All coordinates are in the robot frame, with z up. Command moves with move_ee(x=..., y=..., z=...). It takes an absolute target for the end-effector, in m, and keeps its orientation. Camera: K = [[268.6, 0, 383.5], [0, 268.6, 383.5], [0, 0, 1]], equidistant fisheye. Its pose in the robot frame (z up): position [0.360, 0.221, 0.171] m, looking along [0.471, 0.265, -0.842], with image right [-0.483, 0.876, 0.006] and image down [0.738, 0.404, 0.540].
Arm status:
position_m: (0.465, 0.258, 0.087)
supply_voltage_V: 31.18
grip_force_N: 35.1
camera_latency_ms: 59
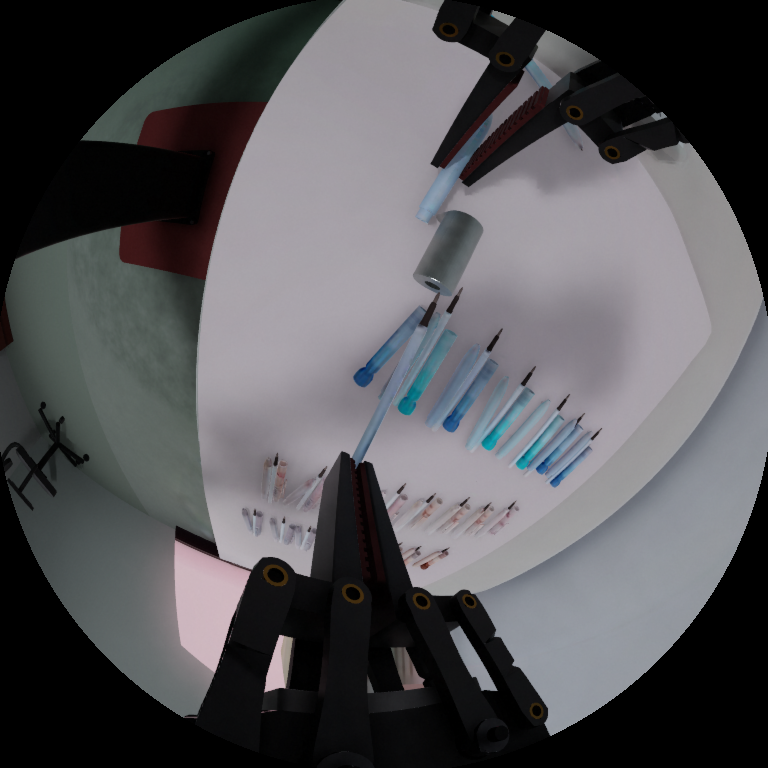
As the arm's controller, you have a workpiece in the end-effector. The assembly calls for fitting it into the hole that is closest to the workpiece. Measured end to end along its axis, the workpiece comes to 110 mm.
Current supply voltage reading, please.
31.18 V
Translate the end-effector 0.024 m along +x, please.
move_ee(x=0.489, y=0.258, z=0.087)
